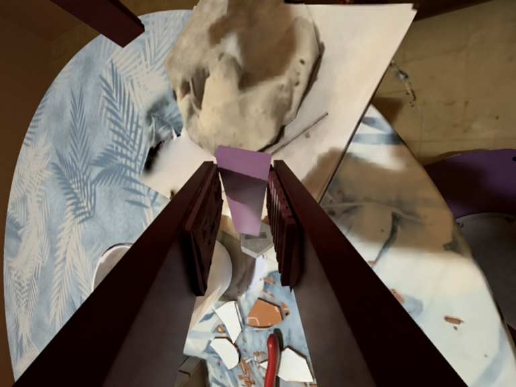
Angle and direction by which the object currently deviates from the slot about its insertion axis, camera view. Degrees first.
15° clockwise
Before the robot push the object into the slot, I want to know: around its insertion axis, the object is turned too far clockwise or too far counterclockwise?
Too far clockwise
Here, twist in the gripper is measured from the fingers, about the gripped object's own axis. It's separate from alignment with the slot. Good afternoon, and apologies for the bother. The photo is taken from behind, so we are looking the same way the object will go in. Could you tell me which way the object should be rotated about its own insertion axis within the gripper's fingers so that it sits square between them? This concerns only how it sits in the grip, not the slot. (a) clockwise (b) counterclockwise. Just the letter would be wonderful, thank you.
b
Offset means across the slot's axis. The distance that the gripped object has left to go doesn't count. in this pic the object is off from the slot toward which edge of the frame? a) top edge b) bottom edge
b
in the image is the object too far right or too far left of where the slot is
too far left
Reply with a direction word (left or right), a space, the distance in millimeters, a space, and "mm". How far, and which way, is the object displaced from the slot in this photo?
left 7.6 mm
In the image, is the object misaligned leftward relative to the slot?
Yes
